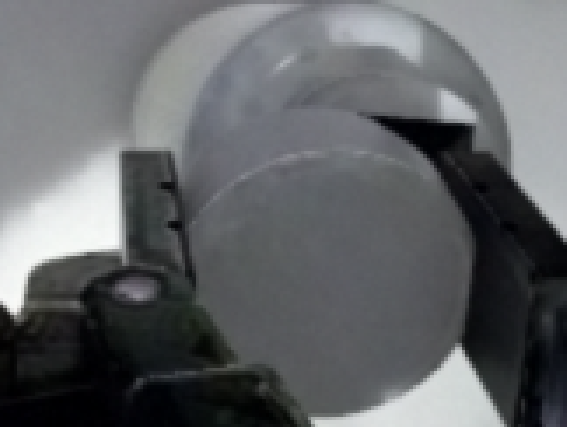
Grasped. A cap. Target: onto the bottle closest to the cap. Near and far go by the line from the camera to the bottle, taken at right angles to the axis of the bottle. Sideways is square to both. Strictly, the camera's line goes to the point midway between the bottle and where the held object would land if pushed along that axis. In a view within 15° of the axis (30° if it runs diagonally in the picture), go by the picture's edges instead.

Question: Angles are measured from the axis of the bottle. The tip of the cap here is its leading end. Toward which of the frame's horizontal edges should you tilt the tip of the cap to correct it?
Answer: Toward the bottom edge
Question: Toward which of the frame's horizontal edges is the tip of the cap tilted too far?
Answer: Toward the top edge
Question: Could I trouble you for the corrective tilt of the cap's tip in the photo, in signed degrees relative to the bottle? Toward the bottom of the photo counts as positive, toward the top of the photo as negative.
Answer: +20°
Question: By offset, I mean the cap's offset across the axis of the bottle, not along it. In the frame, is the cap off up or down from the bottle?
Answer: down
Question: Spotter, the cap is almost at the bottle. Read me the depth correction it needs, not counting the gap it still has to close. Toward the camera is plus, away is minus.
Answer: -12.6 mm
